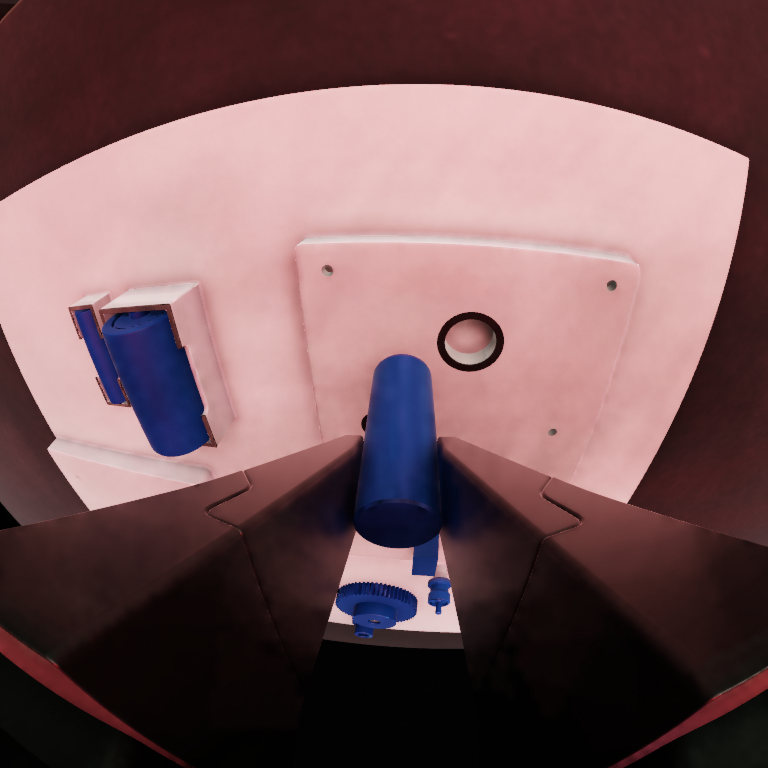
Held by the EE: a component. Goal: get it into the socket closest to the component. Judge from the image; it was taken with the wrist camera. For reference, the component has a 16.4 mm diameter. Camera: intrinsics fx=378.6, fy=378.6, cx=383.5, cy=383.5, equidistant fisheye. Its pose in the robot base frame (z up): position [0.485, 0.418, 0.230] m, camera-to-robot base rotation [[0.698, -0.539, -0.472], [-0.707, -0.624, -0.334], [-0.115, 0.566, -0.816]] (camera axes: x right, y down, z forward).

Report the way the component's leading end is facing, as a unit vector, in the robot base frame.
[-0.04, 0.04, -1.00]
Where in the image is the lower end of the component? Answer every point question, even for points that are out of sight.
(402, 378)
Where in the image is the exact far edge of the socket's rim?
(470, 365)
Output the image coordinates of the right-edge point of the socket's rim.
(496, 342)
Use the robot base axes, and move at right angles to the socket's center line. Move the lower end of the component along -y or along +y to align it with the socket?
-y
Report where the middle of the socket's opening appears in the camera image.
(470, 343)
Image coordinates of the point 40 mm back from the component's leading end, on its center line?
(398, 490)
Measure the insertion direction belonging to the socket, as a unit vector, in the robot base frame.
[0.00, 0.00, -1.00]
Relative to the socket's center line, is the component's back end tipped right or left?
Right
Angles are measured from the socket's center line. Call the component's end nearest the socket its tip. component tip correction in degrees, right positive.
3
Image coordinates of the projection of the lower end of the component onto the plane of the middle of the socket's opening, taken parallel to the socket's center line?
(407, 341)
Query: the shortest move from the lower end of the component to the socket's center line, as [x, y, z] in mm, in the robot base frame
[15.4, -14.1, 0.0]
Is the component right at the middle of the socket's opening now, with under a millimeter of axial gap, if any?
No
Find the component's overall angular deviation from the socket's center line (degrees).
3°
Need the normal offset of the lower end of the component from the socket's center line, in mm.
20.9 mm
